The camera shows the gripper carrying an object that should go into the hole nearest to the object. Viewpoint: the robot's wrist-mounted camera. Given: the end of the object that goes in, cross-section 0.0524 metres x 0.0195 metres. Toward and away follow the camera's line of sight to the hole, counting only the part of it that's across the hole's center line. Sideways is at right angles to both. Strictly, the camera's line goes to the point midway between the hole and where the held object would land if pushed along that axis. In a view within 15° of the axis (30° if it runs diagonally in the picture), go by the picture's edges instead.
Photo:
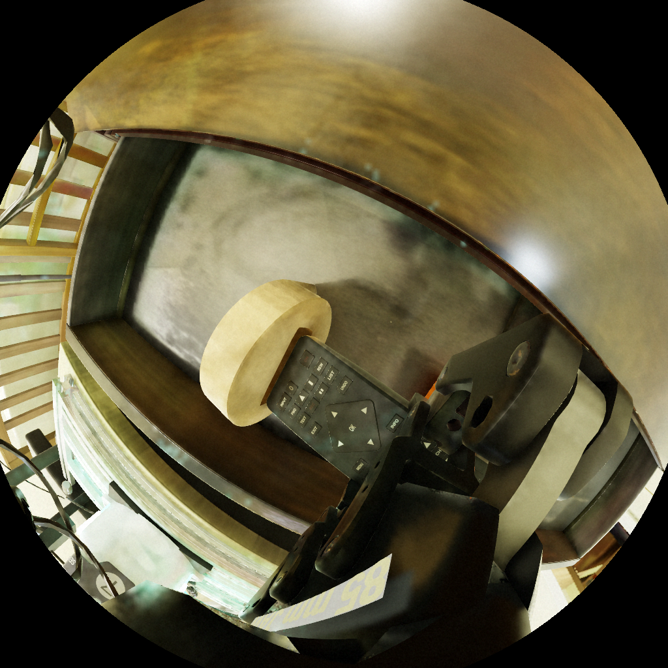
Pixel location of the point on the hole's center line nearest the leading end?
(287, 368)
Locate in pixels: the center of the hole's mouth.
(286, 367)
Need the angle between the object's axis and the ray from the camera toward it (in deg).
65.0
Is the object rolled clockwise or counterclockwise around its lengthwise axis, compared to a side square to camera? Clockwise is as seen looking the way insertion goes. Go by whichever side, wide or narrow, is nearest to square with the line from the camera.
Counterclockwise
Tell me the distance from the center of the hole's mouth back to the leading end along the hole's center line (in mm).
1.2
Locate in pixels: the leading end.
(289, 369)
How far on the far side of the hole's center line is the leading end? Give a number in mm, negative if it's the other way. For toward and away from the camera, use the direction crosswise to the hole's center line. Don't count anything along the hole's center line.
2.6
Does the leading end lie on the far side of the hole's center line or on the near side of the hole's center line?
Far side
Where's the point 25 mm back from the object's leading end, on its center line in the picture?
(320, 394)
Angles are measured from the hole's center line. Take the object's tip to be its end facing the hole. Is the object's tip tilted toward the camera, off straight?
No.
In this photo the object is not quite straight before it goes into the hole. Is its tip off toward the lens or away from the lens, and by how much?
Away from the lens, 4.6°
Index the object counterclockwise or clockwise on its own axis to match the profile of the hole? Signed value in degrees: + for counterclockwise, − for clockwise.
1.7
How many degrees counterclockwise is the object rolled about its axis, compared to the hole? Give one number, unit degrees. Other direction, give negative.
-1.7
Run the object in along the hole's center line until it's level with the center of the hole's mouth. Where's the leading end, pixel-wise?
(287, 367)
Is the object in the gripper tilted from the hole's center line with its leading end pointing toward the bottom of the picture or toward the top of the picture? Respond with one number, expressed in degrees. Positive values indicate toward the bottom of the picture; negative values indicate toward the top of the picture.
-2.8
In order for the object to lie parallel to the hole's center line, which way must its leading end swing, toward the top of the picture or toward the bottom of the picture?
Down
